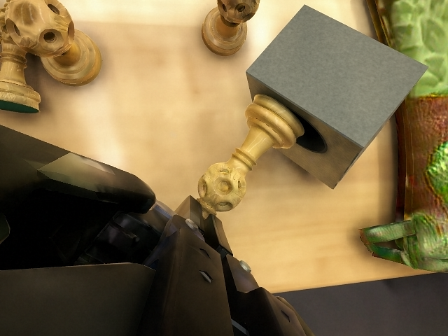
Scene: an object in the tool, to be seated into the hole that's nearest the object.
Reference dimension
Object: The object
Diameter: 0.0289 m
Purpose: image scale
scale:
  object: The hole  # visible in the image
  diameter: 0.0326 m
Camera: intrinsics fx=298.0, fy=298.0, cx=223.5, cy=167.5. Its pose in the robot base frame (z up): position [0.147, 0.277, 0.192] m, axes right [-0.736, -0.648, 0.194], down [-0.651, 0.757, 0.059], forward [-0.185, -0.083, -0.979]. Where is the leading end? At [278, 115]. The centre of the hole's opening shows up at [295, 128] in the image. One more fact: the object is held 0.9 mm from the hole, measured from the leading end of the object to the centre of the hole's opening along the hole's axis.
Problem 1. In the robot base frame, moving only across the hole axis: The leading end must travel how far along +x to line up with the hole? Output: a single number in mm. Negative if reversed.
-10.1

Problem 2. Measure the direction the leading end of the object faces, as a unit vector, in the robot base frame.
[0.02, -1.00, -0.02]

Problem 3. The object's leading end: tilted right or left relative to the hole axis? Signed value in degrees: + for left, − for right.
+1

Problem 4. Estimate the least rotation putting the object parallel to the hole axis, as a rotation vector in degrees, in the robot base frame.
[-1, 0, -1]

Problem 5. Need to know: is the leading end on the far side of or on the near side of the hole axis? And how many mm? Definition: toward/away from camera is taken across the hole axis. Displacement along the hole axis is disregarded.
Near side, 1.9 mm

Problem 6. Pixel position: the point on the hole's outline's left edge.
[268, 107]

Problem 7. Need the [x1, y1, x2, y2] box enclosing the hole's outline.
[268, 104, 324, 151]

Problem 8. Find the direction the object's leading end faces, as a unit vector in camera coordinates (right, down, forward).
[0.63, -0.77, 0.10]

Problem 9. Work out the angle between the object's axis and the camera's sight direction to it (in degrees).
70°

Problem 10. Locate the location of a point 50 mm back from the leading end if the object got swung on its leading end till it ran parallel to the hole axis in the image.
[208, 197]

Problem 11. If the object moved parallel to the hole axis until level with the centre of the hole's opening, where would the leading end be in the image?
[279, 114]

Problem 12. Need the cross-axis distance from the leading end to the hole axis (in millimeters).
10.2 mm
